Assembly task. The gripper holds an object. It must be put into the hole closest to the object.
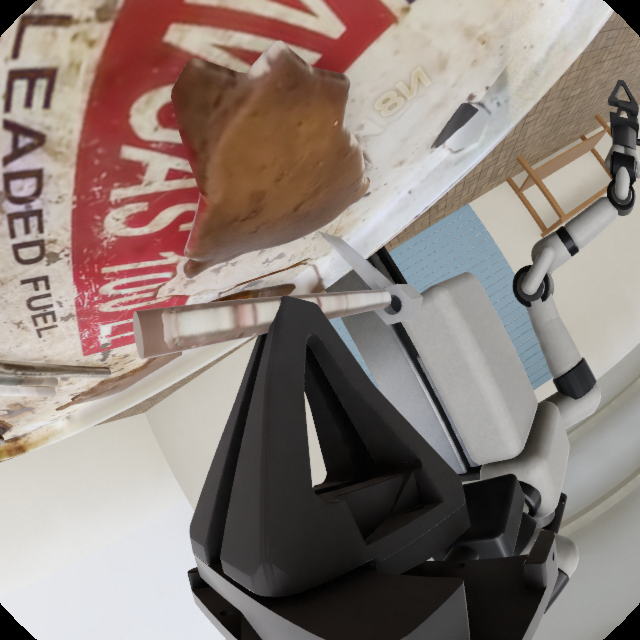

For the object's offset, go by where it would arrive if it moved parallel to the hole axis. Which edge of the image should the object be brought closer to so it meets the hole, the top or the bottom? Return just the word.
bottom
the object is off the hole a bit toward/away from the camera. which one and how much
away, 2 mm
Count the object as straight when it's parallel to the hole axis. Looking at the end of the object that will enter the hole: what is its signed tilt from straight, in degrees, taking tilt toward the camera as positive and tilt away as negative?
13.2°
